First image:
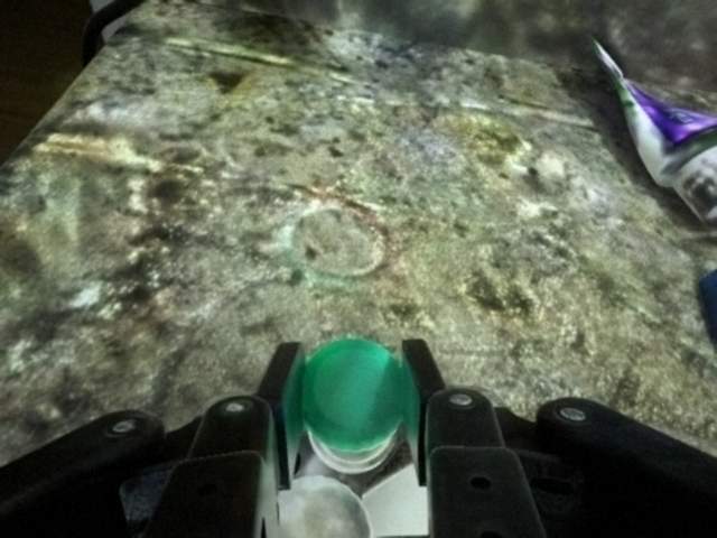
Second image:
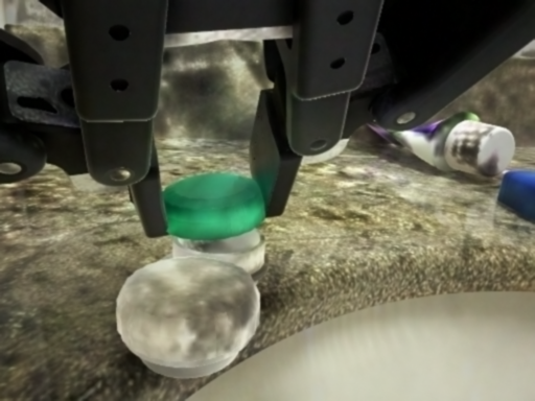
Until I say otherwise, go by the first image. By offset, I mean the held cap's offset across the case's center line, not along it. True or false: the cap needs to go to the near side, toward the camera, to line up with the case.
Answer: True

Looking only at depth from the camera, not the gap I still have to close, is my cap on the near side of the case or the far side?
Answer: It's on the far side.

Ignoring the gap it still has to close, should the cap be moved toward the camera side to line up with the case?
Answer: Yes

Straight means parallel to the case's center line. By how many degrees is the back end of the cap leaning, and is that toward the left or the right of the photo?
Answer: 3.9°, toward the left.

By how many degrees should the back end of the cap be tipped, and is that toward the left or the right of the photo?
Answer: 3.9°, toward the right.

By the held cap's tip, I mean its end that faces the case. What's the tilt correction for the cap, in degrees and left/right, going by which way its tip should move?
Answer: 3.9° left

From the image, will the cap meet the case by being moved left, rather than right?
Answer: No

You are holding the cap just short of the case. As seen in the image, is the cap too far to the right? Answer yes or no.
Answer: No

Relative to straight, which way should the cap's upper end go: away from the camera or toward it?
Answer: Its upper end should go away from the camera.

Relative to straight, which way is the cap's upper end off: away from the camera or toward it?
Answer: Its upper end is off toward the camera.
